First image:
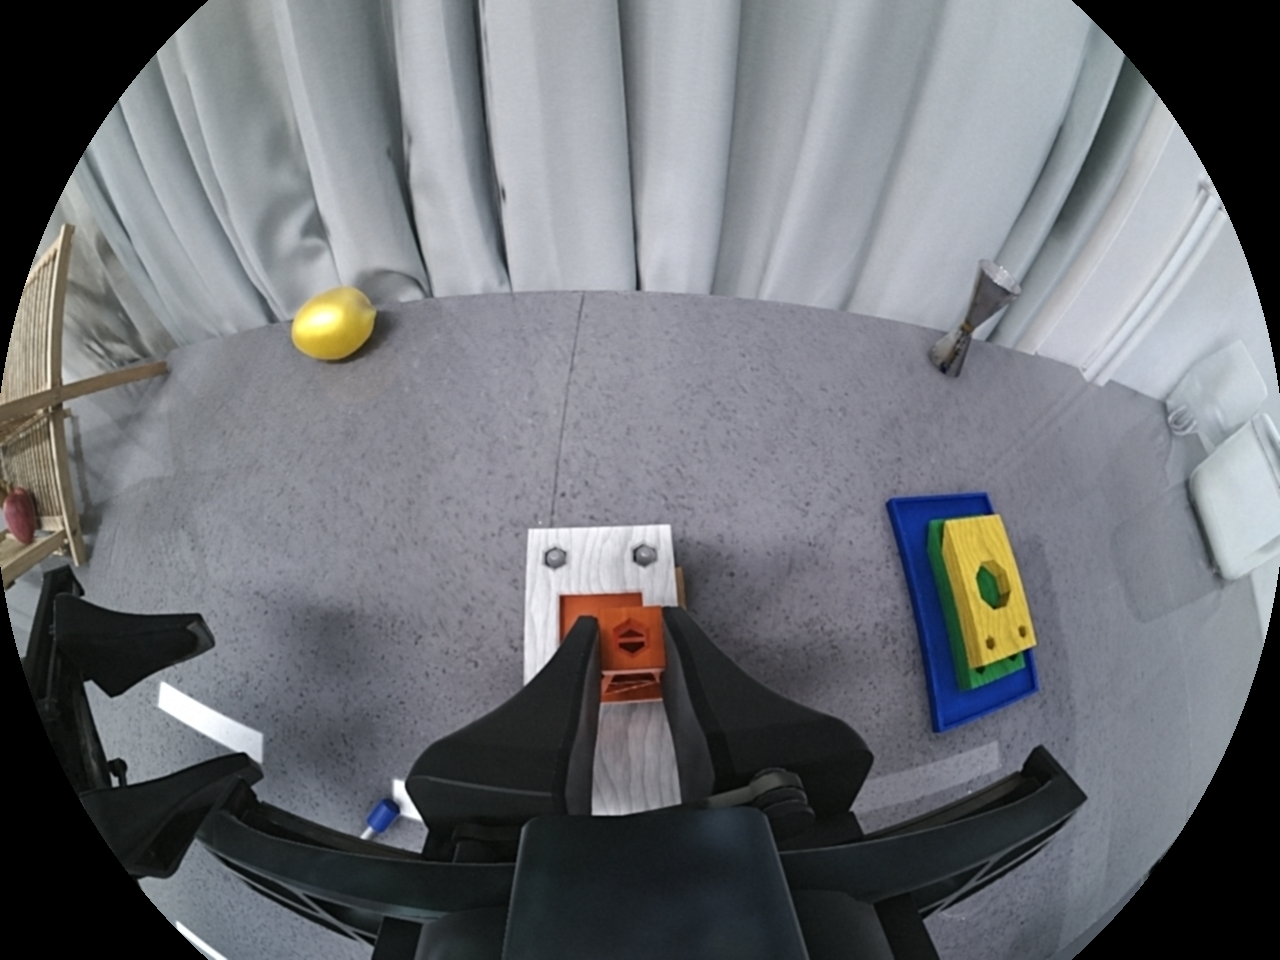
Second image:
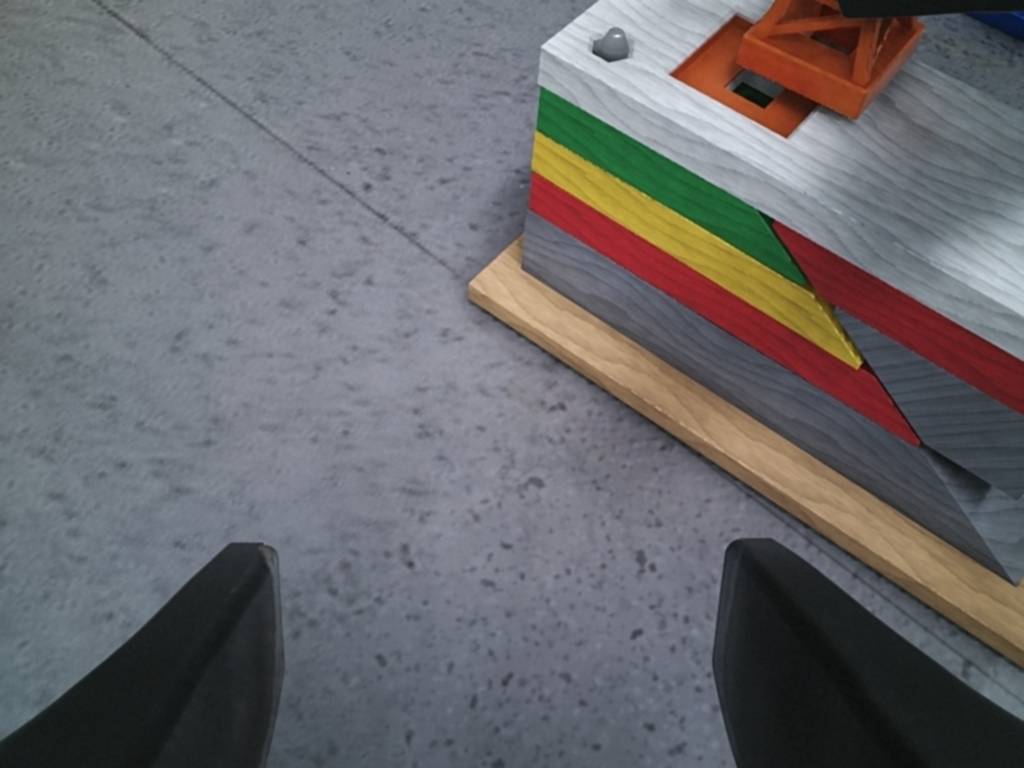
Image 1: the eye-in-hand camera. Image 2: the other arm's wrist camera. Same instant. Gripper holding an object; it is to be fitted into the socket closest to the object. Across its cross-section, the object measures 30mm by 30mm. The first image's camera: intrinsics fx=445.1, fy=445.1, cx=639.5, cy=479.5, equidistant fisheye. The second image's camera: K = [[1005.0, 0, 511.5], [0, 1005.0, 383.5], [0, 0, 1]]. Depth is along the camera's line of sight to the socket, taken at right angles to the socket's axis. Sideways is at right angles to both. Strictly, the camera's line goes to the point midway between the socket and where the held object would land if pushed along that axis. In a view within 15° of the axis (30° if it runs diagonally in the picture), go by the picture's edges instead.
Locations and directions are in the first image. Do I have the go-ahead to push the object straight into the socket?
Not yet. Shift the object 10.5 mm left and 9.7 mm up in the image. Then guide it straight in.
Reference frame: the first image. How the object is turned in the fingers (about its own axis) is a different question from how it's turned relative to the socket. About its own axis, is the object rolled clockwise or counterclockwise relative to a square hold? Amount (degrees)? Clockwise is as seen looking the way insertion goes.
counterclockwise, 1°
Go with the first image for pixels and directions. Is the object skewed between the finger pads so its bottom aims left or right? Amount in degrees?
0°
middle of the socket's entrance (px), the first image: (601, 633)
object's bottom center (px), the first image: (630, 660)
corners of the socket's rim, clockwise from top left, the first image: (557, 592), (643, 589), (649, 675), (557, 678)
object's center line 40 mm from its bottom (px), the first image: (631, 638)
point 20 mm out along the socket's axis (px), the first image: (598, 622)
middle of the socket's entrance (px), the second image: (761, 68)
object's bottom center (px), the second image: (824, 60)
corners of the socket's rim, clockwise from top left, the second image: (664, 71), (737, 6), (856, 65), (788, 138)
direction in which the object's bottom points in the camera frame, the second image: [-0.03, 0.57, 0.82]
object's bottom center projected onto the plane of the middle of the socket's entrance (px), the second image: (822, 67)
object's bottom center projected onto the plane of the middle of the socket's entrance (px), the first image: (630, 660)
